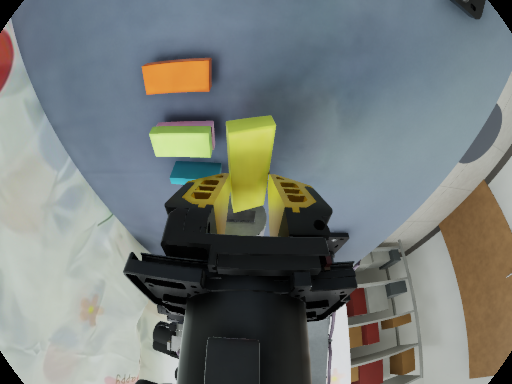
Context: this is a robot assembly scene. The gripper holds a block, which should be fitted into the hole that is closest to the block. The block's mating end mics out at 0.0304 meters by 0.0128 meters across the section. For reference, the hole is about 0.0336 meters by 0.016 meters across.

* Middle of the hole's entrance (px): (239,216)
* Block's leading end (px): (247,204)
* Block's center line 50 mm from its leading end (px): (249,169)
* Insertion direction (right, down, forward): [-0.07, 0.63, 0.78]
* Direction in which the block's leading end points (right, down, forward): [-0.06, 0.57, 0.82]
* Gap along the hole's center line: 22 mm
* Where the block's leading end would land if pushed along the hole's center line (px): (246,216)
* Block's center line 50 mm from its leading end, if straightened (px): (250,166)

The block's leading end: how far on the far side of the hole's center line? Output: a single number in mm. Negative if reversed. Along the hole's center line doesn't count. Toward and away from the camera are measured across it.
0

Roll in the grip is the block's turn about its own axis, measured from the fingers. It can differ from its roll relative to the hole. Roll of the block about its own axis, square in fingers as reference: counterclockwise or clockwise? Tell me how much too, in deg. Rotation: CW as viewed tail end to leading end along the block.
Counterclockwise, 18°

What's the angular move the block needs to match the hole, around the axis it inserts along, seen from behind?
19 degrees clockwise

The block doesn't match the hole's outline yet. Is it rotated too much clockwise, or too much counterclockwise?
It's rotated too much counterclockwise.

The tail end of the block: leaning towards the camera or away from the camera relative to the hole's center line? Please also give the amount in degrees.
Towards, 4°

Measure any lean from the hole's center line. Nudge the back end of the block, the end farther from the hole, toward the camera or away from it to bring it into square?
Away from it

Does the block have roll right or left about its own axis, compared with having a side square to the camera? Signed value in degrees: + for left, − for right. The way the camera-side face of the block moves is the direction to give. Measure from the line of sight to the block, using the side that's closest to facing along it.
-18
